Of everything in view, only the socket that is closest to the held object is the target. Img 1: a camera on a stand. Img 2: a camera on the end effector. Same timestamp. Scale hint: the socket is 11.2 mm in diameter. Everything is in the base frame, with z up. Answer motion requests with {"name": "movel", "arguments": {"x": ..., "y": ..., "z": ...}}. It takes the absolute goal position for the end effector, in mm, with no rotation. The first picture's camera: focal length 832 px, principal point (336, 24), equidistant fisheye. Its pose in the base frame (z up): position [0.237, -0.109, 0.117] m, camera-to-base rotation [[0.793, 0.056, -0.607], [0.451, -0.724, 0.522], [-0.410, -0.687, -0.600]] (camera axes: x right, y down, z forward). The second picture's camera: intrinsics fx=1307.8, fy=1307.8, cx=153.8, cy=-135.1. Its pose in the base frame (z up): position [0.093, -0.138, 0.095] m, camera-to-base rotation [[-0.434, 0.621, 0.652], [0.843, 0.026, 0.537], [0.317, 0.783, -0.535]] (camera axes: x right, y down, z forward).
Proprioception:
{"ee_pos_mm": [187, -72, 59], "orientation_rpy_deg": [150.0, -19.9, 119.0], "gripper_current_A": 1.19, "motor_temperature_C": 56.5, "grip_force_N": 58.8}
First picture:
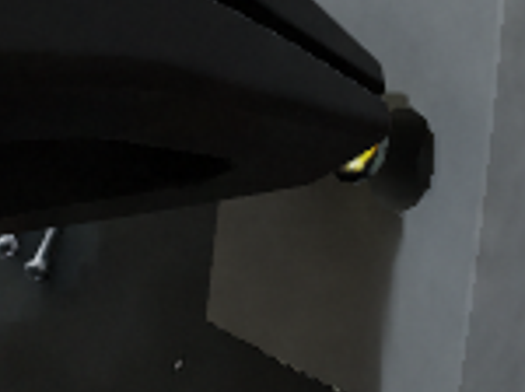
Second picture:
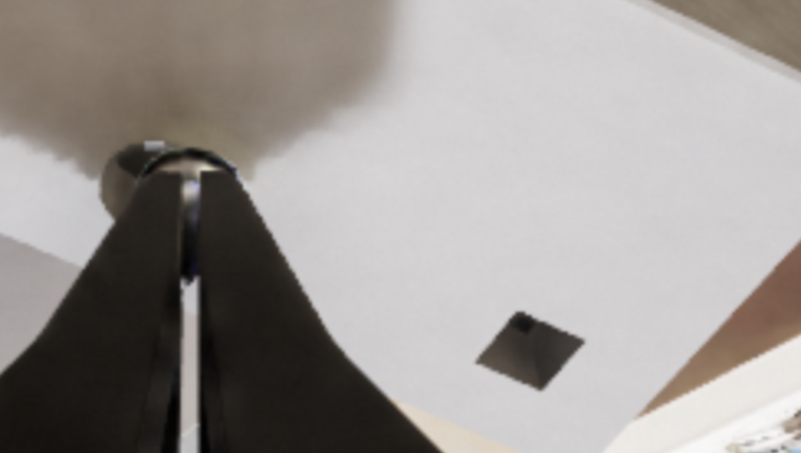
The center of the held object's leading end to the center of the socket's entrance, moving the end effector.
{"name": "movel", "arguments": {"x": 191, "y": -73, "z": 57}}

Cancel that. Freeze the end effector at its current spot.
{"name": "movel", "arguments": {"x": 187, "y": -72, "z": 59}}
